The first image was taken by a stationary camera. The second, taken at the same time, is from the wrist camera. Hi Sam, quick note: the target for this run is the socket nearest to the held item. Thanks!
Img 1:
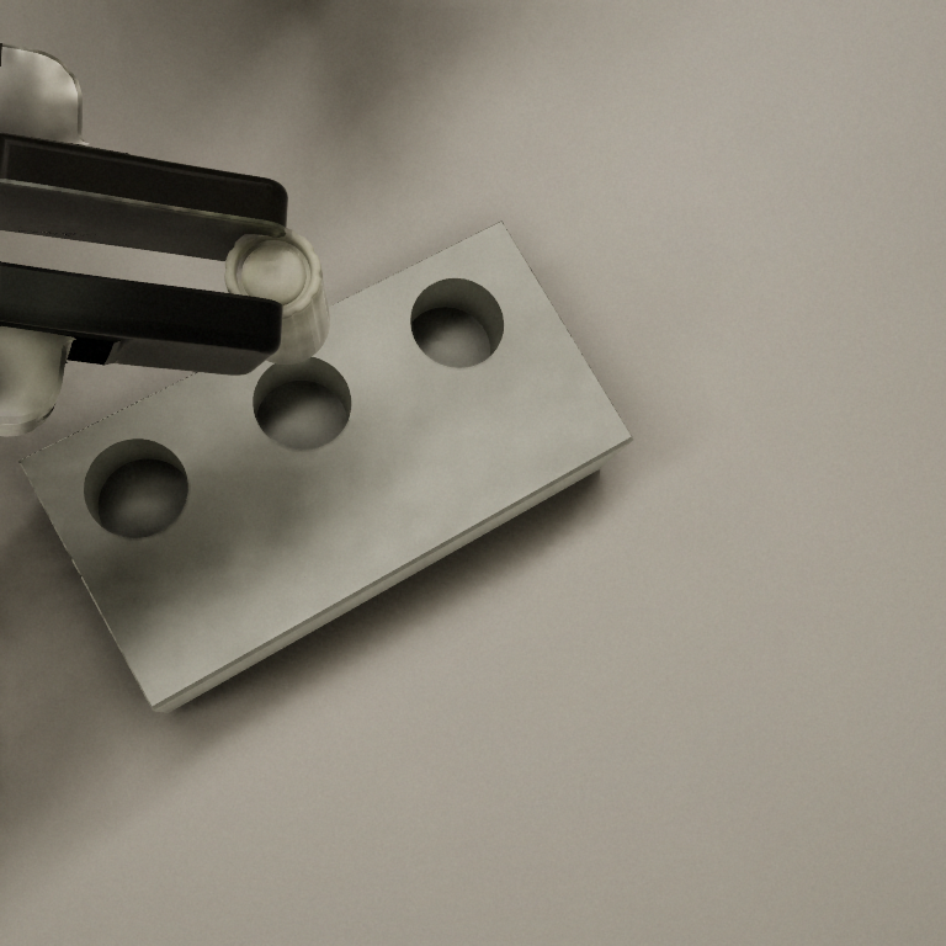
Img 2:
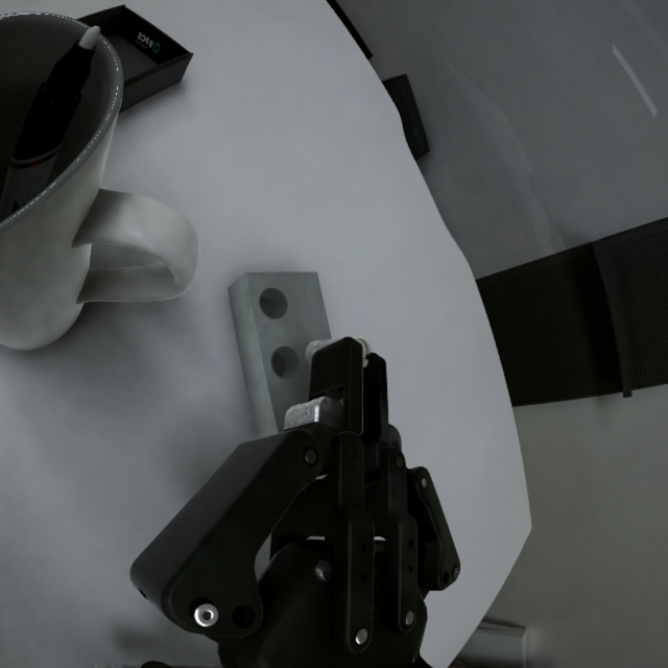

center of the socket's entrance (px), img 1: (302, 402)
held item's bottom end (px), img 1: (285, 321)
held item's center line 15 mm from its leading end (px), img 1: (279, 296)
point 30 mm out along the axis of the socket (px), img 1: (304, 354)
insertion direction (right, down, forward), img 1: [-0.15, 0.21, 0.97]
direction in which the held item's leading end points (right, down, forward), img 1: [-0.09, 0.12, 0.99]
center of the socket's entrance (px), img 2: (285, 362)
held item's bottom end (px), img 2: (316, 356)
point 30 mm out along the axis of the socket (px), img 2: (316, 354)
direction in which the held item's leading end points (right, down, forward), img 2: [-0.68, 0.11, 0.73]
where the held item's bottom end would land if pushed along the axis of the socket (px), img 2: (279, 365)
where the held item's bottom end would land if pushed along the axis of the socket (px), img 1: (286, 384)
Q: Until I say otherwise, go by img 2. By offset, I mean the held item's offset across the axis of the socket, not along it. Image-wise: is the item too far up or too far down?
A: Too far down
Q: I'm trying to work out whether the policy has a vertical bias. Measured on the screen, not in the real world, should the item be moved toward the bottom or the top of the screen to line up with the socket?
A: Top
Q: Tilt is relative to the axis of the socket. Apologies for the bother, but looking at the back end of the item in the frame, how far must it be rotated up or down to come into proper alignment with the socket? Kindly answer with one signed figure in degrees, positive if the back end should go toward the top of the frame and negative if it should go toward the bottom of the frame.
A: +5°
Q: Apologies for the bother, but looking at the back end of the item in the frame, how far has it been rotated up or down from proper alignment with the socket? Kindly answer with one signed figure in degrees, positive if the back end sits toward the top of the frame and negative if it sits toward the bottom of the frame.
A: -5°
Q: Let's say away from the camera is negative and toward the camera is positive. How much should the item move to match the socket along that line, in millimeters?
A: -4.6 mm
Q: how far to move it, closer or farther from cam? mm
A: farther, 4.6 mm
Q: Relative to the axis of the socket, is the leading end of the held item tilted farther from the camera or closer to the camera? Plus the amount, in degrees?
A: 3° closer
